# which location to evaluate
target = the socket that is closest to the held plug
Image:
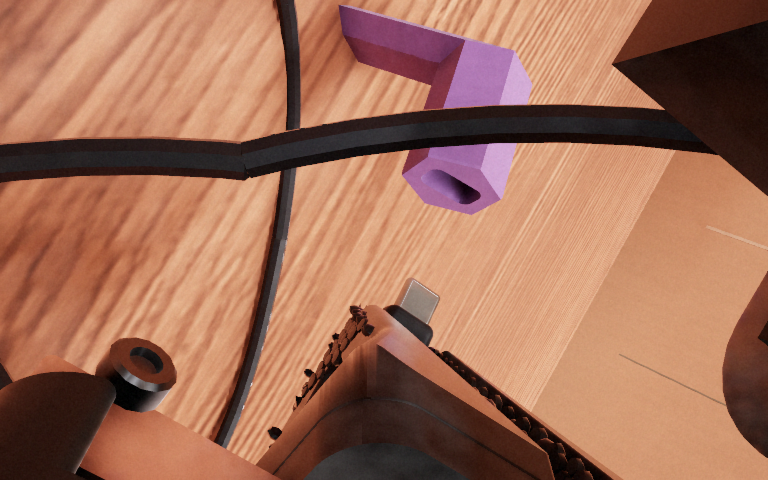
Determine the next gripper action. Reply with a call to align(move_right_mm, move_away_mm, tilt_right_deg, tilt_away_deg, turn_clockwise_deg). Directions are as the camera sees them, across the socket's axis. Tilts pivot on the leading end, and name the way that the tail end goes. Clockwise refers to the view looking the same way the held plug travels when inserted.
align(-0.8, 2.1, 8, -1, 0)
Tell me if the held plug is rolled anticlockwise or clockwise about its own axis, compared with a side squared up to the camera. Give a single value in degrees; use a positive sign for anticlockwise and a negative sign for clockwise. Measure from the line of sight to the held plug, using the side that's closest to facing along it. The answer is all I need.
-22
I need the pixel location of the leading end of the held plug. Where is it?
[424, 286]
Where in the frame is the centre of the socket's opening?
[450, 187]
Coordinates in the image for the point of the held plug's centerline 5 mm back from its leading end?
[414, 307]
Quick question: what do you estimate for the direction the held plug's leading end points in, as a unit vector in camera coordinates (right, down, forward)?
[0.42, -0.81, 0.40]
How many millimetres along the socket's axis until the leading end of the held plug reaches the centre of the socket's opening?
25.3 mm
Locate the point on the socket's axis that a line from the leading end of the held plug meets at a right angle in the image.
[419, 289]
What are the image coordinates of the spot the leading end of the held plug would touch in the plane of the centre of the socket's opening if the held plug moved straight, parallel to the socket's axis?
[455, 183]
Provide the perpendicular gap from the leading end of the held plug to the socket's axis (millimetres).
2.2 mm
